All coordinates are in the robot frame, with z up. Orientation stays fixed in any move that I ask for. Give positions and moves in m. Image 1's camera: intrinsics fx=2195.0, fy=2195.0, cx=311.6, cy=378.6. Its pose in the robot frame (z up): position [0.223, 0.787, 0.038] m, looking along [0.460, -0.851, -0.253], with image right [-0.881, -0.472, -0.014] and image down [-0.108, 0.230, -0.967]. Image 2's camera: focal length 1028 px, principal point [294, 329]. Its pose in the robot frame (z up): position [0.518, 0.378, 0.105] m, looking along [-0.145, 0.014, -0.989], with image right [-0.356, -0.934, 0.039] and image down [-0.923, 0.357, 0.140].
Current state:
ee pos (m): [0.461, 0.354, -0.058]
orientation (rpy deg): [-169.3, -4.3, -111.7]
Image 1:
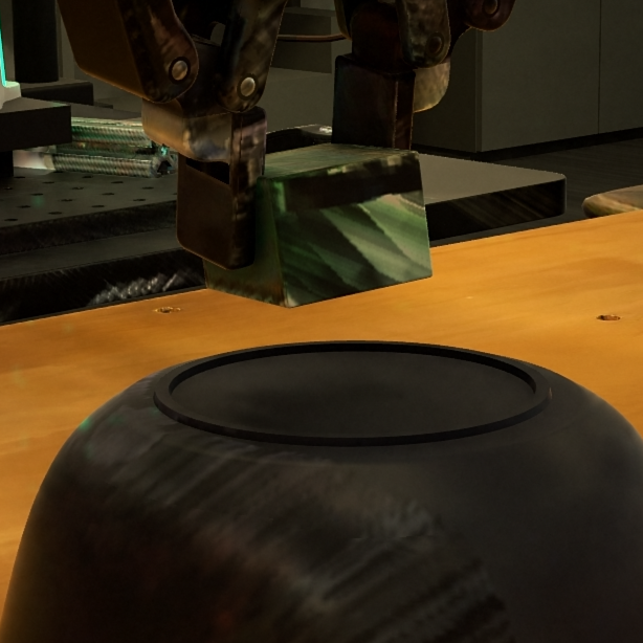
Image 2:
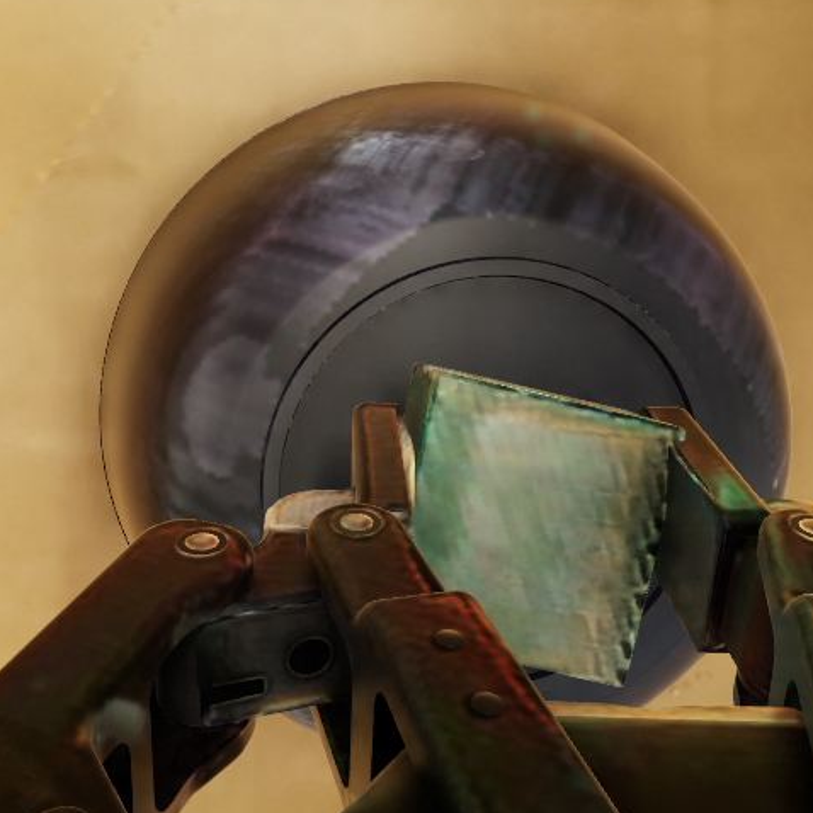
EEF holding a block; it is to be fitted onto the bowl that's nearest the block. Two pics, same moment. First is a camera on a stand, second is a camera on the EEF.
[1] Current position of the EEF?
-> [0.461, 0.354, -0.058]

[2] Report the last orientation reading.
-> [-169.3, -4.3, -111.7]
